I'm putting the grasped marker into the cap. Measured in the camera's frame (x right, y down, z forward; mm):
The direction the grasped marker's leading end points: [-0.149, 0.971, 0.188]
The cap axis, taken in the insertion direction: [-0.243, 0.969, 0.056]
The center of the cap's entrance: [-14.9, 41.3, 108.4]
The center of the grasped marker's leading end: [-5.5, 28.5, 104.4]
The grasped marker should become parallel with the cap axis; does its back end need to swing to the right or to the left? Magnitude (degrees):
Right, 5°

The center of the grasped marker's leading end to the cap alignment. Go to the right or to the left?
Left

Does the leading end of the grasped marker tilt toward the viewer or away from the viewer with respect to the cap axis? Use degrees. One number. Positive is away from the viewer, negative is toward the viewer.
8

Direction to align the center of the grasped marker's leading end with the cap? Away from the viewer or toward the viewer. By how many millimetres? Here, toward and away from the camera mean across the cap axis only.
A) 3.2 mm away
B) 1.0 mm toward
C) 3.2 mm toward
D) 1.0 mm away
A
